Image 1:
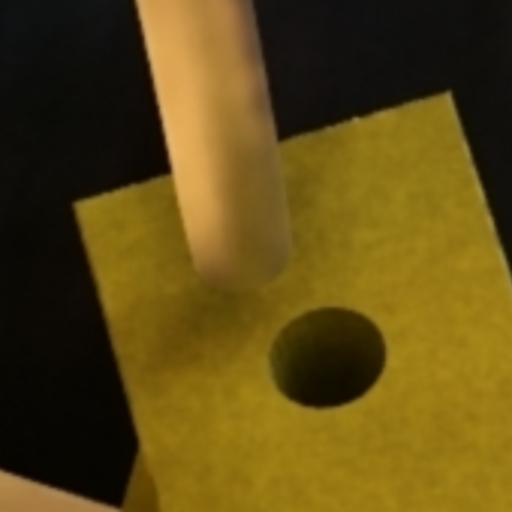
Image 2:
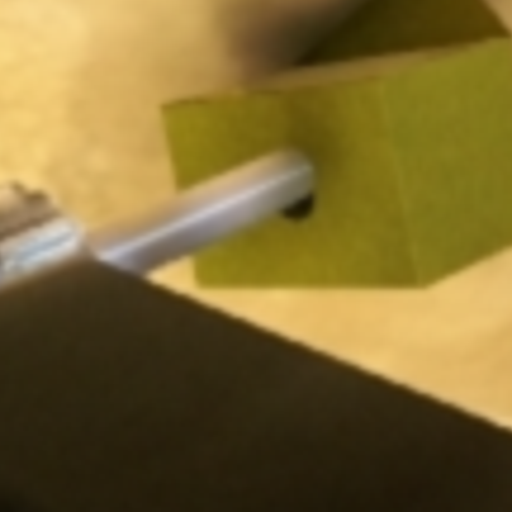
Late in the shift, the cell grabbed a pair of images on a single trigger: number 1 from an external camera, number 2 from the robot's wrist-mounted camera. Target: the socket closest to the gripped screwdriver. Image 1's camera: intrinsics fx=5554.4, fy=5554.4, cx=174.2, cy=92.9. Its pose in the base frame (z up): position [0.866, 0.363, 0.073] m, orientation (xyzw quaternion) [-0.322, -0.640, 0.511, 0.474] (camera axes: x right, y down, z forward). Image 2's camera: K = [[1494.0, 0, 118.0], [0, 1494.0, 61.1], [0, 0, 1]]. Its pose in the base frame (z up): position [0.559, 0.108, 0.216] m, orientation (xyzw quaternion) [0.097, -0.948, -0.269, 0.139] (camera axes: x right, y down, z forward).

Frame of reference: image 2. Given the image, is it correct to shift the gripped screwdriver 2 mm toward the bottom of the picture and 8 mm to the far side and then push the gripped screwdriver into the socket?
No. Swing the gripped screwdriver's tail end 3.3 degrees toward the top of the picture, pivoting on its leading end. Then make that move, and guide it straight in.
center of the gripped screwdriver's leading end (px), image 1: (242, 251)
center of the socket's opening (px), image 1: (327, 357)
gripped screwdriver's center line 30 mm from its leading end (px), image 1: (199, 23)
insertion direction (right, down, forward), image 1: [0.16, 0.54, 0.83]
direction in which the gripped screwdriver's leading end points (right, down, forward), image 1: [0.11, 0.57, 0.81]
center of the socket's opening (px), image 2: (291, 191)
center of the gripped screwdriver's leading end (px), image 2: (293, 173)
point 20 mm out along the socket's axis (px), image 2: (203, 223)
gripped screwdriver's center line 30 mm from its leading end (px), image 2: (157, 235)
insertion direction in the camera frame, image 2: [0.71, -0.17, 0.68]
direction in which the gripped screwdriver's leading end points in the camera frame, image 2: [0.68, -0.22, 0.70]
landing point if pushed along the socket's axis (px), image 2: (322, 163)
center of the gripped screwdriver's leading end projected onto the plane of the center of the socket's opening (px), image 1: (255, 296)
